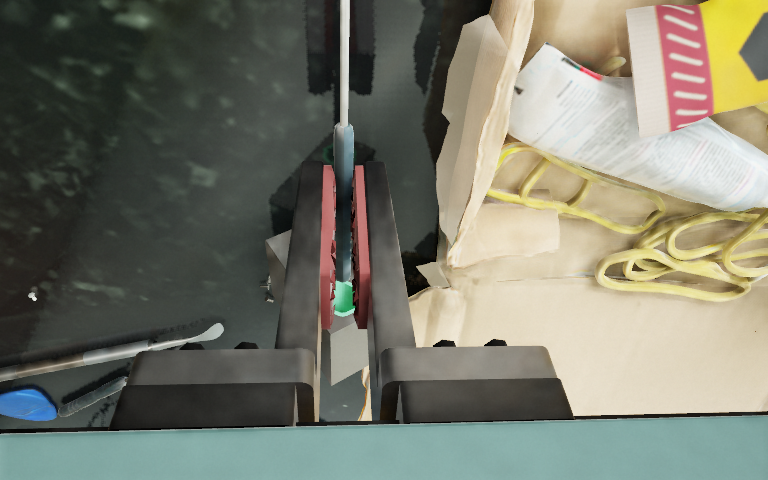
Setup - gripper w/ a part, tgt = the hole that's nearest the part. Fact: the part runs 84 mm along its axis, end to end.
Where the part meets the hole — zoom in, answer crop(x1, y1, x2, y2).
crop(270, 200, 420, 350)
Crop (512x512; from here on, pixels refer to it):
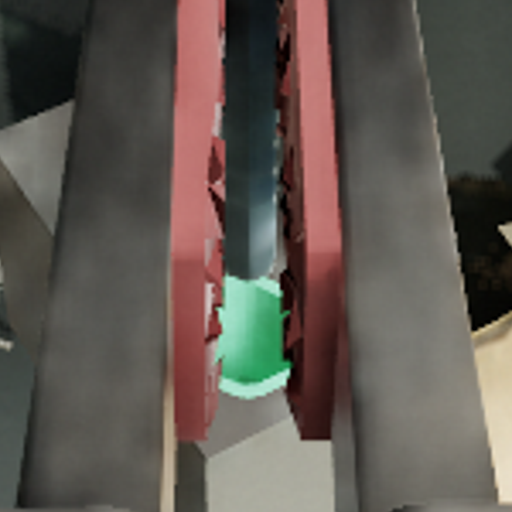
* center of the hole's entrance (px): (246, 333)
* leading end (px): (247, 269)
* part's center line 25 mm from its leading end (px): (250, 46)
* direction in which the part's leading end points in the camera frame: [-0.06, 0.72, 0.69]
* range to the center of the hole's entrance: 17.6 cm
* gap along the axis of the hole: 7 mm
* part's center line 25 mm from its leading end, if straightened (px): (249, 66)
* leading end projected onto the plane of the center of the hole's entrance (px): (247, 318)

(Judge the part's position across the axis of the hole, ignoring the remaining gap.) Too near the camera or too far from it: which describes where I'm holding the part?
Too far from it.

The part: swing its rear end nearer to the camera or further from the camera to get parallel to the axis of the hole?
nearer

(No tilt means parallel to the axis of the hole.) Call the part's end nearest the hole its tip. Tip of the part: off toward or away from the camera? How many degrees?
Toward, 4.9°
